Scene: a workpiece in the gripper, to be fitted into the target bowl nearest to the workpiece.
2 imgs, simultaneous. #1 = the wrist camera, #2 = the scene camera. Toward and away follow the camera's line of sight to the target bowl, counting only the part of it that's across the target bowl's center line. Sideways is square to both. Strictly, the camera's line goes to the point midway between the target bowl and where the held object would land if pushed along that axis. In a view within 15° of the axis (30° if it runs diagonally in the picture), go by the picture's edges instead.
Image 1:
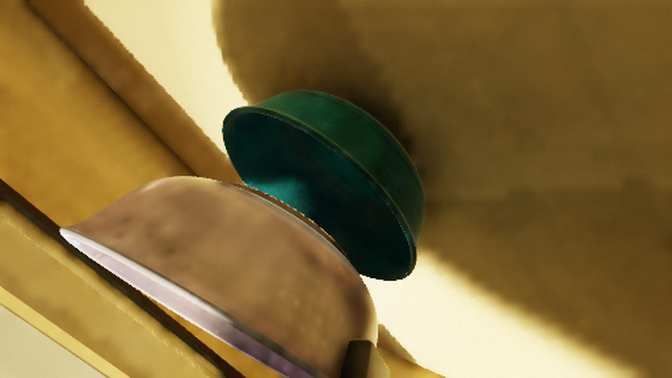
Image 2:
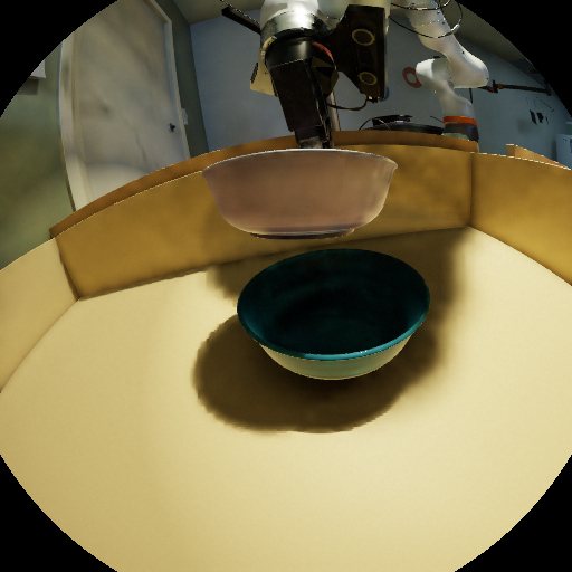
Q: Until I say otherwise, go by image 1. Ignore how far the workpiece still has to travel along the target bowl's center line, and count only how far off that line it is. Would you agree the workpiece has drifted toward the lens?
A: Yes

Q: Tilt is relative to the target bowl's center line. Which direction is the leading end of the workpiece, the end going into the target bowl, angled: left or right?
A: left

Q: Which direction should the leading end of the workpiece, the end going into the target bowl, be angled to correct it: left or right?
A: right

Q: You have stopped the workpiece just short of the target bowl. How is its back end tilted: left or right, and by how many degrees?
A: Right, 8°
